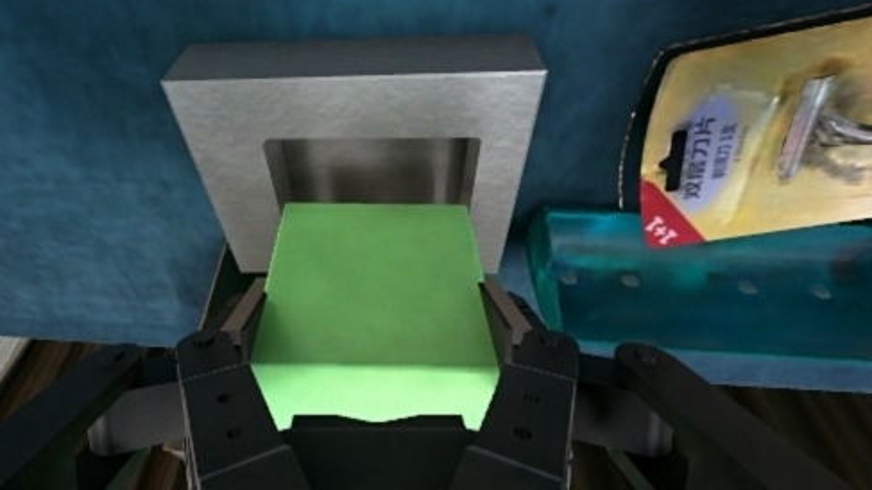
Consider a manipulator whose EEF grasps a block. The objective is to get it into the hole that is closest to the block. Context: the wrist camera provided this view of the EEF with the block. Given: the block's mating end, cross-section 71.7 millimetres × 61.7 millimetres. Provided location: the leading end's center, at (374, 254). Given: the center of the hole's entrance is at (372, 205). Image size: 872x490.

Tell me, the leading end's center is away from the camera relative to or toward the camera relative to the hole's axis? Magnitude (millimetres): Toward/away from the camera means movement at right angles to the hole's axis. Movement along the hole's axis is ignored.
away, 26.7 mm

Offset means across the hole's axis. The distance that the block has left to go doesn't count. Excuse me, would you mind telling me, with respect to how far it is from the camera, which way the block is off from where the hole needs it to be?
Too far from the camera

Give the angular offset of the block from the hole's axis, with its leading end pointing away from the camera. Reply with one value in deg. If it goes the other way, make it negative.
4.6

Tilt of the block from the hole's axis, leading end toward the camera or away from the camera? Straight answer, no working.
away

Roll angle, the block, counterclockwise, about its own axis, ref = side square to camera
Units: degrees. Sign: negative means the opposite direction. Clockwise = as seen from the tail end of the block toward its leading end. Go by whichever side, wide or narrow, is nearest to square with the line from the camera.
2.1

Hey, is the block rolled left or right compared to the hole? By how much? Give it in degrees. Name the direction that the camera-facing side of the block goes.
right, 2.0°
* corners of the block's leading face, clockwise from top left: (283, 199), (466, 203), (450, 300), (300, 295)
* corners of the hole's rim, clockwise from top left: (259, 139), (481, 134), (463, 256), (291, 256)
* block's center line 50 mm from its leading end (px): (369, 367)
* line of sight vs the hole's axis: 46.5°
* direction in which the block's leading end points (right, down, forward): [0.05, -0.60, 0.80]
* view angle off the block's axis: 48.4°
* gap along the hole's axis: 3.8 mm
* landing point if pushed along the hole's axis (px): (374, 247)
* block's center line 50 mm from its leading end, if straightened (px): (370, 373)
